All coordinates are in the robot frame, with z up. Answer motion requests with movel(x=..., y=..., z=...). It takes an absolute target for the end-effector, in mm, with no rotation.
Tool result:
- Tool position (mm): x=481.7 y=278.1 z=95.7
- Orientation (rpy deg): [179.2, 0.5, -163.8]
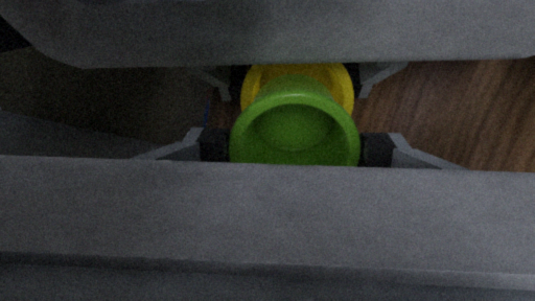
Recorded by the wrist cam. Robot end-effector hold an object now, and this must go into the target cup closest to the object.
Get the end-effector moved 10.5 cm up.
movel(x=481.7, y=278.1, z=200.7)
